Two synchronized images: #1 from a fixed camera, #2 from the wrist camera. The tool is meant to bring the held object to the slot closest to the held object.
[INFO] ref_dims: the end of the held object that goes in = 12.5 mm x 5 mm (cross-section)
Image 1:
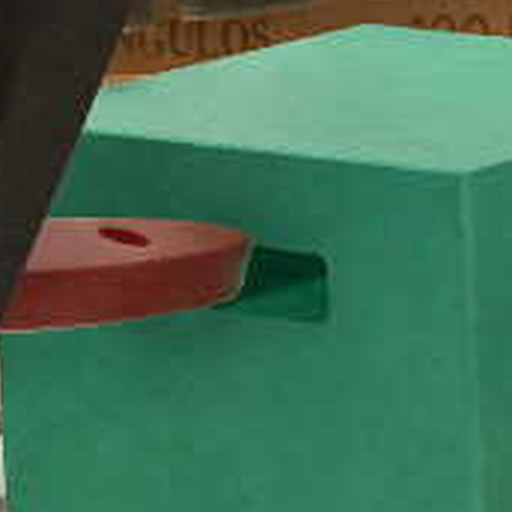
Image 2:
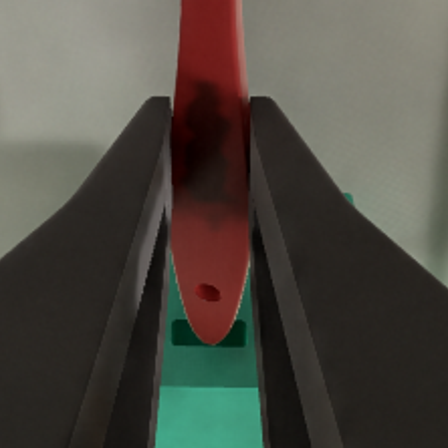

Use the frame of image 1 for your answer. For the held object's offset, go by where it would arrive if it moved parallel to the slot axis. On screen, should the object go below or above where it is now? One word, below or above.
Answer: below

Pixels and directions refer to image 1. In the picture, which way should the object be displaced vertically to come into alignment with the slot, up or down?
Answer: Down

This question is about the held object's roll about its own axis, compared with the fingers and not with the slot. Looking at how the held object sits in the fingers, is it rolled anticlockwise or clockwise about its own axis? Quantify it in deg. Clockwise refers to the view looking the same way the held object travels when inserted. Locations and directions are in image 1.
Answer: Clockwise, 13.5°

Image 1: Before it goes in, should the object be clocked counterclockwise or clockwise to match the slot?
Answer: counterclockwise

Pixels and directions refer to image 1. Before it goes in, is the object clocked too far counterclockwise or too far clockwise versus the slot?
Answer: clockwise

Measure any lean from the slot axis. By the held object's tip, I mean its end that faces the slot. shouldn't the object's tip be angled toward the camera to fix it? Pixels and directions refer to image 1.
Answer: yes

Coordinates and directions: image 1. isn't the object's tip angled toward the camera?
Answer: no
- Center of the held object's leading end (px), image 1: [238, 260]
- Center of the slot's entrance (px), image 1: [265, 282]
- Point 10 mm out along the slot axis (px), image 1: [181, 305]
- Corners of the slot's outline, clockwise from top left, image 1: [202, 239], [327, 255], [330, 325], [205, 308]
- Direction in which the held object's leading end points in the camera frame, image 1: [0.62, -0.04, 0.78]
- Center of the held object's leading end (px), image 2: [211, 333]
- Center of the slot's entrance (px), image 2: [209, 332]
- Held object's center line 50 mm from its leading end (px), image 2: [210, 114]
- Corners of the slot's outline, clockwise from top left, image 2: [171, 319], [246, 320], [248, 347], [170, 346]
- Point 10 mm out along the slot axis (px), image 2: [209, 290]
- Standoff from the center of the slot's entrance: 2.6 mm
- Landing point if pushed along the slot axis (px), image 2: [211, 343]
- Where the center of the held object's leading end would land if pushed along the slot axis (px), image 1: [260, 254]
